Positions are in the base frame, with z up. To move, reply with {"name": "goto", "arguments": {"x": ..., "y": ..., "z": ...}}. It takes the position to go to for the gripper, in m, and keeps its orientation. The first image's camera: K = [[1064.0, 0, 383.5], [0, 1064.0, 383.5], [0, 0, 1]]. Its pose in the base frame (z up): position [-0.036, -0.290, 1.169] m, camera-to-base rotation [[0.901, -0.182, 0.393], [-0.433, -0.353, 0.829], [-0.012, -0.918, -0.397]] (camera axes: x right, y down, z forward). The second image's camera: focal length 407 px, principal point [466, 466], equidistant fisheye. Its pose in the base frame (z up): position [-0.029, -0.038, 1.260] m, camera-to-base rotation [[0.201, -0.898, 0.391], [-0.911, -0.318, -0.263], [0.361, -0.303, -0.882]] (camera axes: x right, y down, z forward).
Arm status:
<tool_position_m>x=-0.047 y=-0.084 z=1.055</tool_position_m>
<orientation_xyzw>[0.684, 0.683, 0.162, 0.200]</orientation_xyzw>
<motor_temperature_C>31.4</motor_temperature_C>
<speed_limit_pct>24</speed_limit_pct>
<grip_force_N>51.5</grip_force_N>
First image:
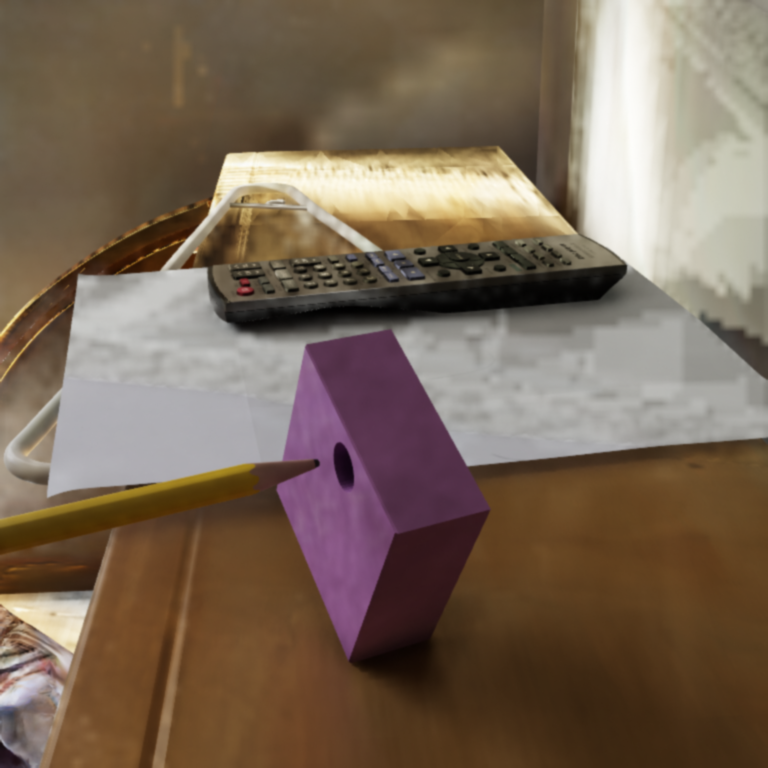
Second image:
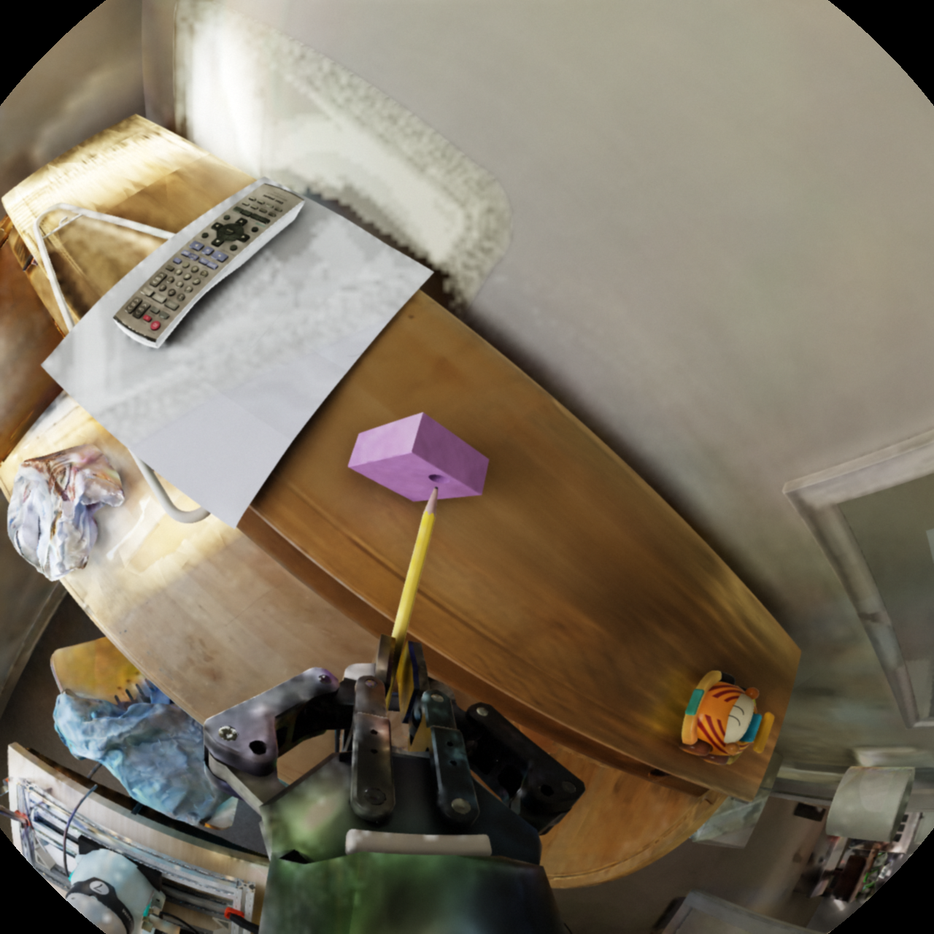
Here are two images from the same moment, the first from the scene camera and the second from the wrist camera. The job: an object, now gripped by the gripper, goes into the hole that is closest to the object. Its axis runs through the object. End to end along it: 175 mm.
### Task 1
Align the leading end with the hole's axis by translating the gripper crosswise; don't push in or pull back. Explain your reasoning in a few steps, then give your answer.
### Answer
Now at x=-0.047 y=-0.084 z=1.055
Move by x=0.000 y=-0.001 z=-0.002
x: -0.047 + 0.000 = -0.047
y: -0.084 - 0.001 = -0.085
z: 1.055 - 0.002 = 1.053
Answer: {"name": "goto", "arguments": {"x": -0.047, "y": -0.085, "z": 1.053}}
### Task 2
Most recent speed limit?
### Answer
24%
